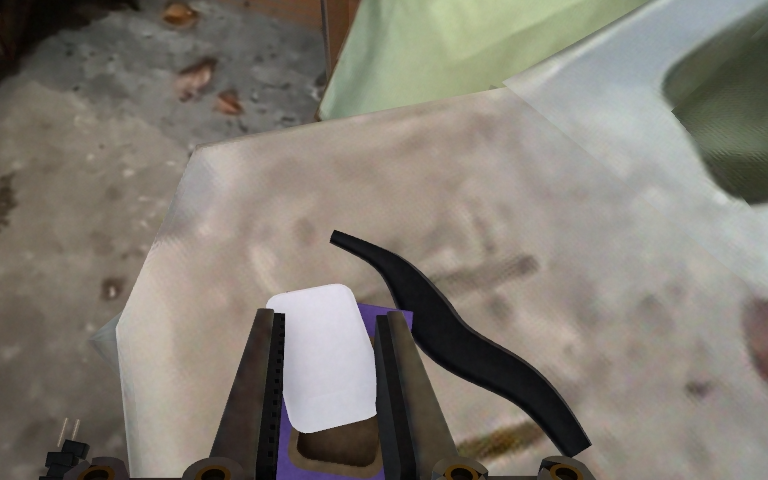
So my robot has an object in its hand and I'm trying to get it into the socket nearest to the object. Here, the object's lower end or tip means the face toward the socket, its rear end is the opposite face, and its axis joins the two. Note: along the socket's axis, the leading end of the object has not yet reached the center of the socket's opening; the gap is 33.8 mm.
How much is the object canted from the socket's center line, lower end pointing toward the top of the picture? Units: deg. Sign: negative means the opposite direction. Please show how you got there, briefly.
Lower end at (321, 368)
10 mm back along its center line: (323, 350)
If it were straight, that would be at (322, 358)
The difference has a component of 8.7 px toward the top of the picture
At about 3.44 px/mm, that's 8.7 / 3.44 = 2.5 mm
Its rear end leans asin(2.5 / 10) = 14° that way, so its lower end points toward the bottom of the picture
So: -14

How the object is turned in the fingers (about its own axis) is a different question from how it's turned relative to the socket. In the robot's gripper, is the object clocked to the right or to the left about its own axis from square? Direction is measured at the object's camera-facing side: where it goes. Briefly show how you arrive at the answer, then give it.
Across its lower end, its midline runs from (279, 378) to (362, 360)
Square in the fingers, that would run from (278, 368) to (363, 369)
So it's rolled about 15° to the right
So: right

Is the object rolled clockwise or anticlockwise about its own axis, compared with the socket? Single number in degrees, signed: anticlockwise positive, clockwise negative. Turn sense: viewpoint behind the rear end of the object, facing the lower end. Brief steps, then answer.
Across its lower end, its midline runs from (279, 378) to (362, 360)
Matched to the socket, that would run from (279, 362) to (363, 375)
So it's rolled about 24° anticlockwise
So: 24

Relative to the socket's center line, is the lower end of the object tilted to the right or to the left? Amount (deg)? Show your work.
Lower end at (321, 368)
10 mm back along its center line: (323, 350)
If it were straight, that would be at (322, 358)
The difference has a component of 0.2 px to the right
At about 3.58 px/mm, that's 0.2 / 3.58 = 0.1 mm
Its rear end leans asin(0.1 / 10) = 1° that way, so its lower end points to the left
So: 1° left

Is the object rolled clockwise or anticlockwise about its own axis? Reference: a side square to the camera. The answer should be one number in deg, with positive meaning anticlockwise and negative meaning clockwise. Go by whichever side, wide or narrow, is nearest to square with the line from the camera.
18

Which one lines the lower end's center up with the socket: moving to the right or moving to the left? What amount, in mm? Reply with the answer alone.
8.4 mm right

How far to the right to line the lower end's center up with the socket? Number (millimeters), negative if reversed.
8.4
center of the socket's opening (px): (344, 400)
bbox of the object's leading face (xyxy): [266, 308, 381, 439]
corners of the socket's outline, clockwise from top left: (315, 337), (391, 349), (375, 469), (293, 456)
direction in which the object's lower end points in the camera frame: [-0.11, 0.66, 0.74]
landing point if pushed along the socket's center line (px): (319, 398)
